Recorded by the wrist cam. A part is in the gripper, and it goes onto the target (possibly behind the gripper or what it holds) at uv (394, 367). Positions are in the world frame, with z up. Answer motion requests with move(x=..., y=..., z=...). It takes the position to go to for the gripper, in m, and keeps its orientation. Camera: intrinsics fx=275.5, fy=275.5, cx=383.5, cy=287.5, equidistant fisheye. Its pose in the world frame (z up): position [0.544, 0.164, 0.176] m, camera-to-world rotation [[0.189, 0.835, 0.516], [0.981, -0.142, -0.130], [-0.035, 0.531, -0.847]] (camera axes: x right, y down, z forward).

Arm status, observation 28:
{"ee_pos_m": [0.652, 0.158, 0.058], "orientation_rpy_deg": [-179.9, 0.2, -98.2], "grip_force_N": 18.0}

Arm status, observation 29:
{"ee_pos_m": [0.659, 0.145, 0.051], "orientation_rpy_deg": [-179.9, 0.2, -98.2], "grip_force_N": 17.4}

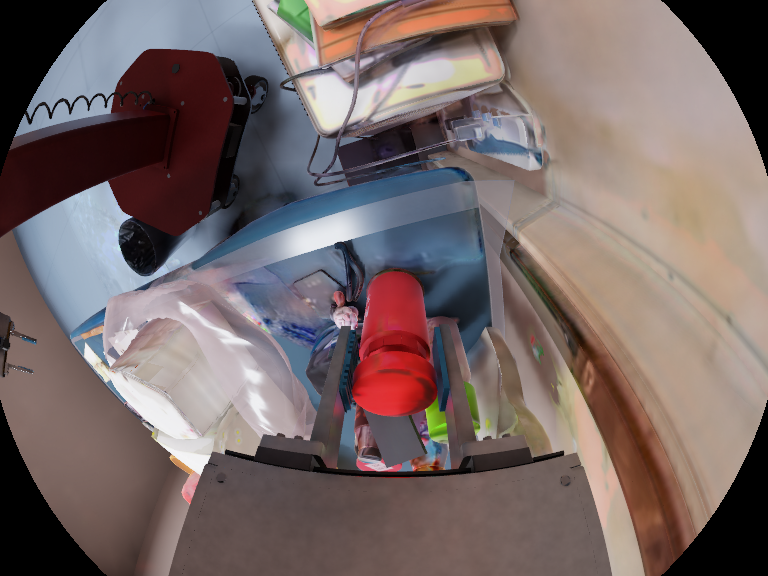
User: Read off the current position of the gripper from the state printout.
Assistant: [0.659, 0.145, 0.051]

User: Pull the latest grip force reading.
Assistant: 17.4 N

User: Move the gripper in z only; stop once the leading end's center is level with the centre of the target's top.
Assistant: move(x=0.659, y=0.145, z=0.034)
